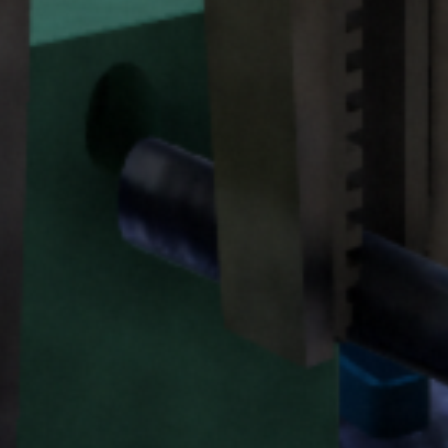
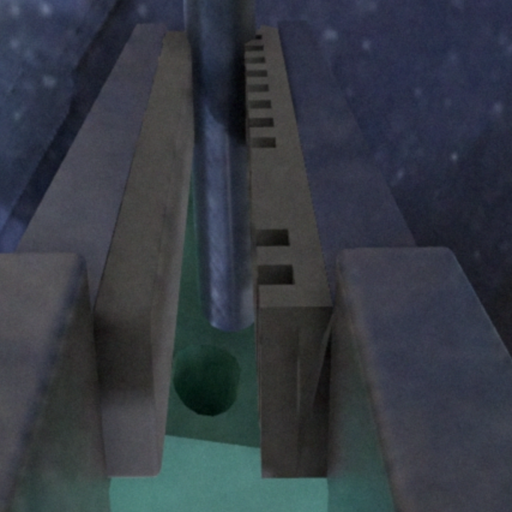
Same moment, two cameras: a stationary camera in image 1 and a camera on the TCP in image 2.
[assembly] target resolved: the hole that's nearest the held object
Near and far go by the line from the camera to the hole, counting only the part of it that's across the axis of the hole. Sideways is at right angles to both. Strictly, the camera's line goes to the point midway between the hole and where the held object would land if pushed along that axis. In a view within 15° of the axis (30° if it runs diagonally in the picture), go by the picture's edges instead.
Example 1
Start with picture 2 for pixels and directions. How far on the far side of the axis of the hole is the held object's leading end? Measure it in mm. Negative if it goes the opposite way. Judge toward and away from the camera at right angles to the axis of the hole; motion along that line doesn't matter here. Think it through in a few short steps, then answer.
Picture 2: leading end at [231, 305], hole at [206, 378]
Picture 1: leading end at [144, 190], hole at [122, 119]
Let g be the gap along the axis, d the offset away from picture 2's camera, and s the offset to the right in picture 2
s ≈ 1.1 mm
In picture 2 it looks 9.3 mm out along the axis: 0.77 g + 0.64 d = 9.3
In picture 1 it looks 4.9 mm across the axis (down is positive): 0.82 d + 0.57 s = 4.9
Solving: g = 7.7 mm, d = 5.2 mm
Final answer: 5.2

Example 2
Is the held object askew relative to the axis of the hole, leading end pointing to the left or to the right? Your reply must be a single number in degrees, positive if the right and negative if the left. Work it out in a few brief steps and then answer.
Leading end at [231, 305]
30 mm back along its center line: [224, 85]
If it were straight, that would be at [276, 88]
The difference has a component of 51.8 px to the left
At about 8.72 px/mm, that's 51.8 / 8.72 = 5.9 mm
Its back end leans asin(5.9 / 30) = 11° that way, so its leading end points to the right
Final answer: 11

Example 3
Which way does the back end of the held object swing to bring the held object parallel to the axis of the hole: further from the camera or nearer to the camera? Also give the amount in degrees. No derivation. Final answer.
Further, 2°

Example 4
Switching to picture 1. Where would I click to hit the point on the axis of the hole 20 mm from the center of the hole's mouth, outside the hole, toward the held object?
[213, 181]

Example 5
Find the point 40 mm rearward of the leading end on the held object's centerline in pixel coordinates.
[407, 308]

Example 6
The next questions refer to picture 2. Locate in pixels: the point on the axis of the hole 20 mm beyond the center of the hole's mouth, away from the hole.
[234, 242]

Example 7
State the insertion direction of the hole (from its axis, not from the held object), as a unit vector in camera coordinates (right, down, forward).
[-0.17, 0.92, 0.36]

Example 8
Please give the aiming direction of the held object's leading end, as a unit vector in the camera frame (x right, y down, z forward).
[0.03, 0.93, 0.37]

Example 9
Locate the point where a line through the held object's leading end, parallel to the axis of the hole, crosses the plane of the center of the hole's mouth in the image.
[220, 353]

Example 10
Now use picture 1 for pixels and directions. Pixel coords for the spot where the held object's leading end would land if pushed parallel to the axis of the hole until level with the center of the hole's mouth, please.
[110, 166]
